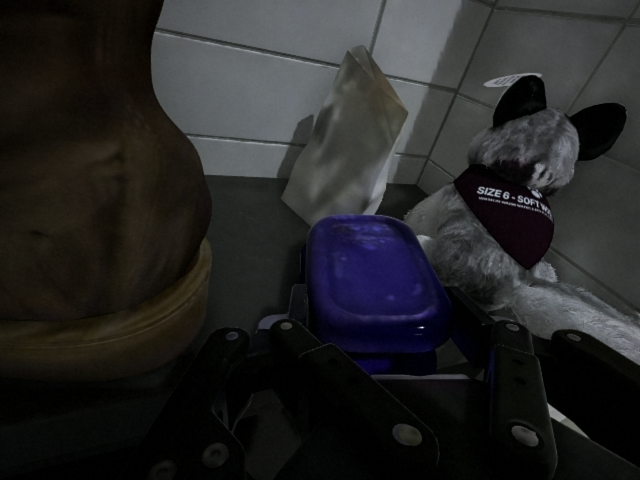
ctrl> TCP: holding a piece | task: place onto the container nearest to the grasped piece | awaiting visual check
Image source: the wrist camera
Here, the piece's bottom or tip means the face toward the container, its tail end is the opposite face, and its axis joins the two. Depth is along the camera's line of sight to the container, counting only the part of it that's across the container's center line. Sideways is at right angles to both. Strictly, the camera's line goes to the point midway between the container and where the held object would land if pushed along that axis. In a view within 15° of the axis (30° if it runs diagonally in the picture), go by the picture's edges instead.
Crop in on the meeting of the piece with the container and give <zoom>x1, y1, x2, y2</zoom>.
<zoom>230, 170, 520, 460</zoom>
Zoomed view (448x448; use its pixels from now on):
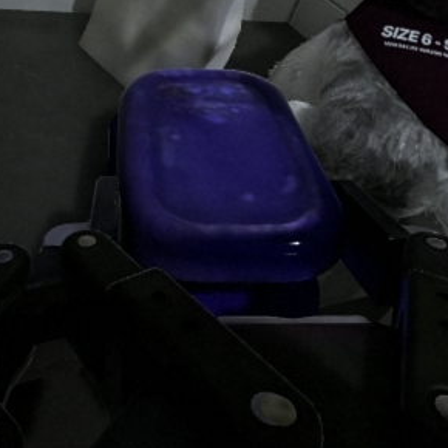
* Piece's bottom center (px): [213, 157]
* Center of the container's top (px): [201, 194]
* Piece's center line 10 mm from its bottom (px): [216, 136]
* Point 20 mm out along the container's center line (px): [218, 155]
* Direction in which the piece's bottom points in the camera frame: [-0.02, 0.84, 0.54]
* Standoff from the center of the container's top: 15 mm
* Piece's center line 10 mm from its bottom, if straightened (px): [222, 137]
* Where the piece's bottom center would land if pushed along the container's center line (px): [202, 185]
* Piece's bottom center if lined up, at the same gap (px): [213, 166]

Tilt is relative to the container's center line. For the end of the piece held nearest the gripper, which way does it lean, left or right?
left

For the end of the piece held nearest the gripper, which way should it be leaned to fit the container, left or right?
right

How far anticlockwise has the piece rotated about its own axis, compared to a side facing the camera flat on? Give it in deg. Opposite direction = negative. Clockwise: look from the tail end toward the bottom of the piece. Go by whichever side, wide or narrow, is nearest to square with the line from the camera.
13

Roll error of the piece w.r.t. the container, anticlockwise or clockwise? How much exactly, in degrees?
Clockwise, 1°

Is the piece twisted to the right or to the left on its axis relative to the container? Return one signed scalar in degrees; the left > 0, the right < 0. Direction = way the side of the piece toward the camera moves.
1

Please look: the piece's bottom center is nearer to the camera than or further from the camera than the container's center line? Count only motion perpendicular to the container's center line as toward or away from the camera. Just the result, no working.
Further
